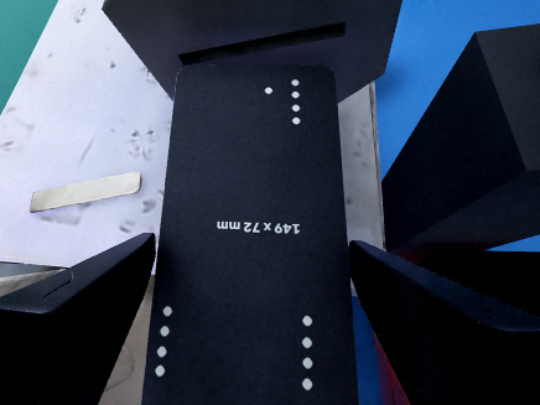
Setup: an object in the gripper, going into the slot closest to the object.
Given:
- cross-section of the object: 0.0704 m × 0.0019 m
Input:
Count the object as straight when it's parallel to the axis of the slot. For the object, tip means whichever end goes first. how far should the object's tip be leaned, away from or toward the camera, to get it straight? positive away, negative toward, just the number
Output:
+7°

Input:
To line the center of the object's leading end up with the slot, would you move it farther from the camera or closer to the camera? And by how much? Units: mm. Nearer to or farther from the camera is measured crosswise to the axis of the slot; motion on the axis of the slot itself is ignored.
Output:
2.8 mm closer

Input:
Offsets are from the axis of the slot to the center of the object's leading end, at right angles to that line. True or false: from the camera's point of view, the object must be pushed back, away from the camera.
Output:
False

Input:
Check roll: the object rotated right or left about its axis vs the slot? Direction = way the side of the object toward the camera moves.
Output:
right

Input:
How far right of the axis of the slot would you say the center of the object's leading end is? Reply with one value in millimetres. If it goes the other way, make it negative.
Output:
-0.4
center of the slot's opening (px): (256, 45)
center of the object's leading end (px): (254, 65)
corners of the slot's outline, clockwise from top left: (177, 54), (346, 21), (345, 35), (183, 65)
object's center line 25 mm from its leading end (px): (254, 115)
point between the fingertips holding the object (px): (249, 250)
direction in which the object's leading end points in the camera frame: [0.04, -0.96, 0.29]
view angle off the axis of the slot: 44°

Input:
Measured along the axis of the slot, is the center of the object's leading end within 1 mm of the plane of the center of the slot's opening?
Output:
no
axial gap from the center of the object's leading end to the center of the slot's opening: 8.9 mm
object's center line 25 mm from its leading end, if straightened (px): (253, 111)
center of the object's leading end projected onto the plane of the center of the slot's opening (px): (255, 50)
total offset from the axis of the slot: 2.9 mm
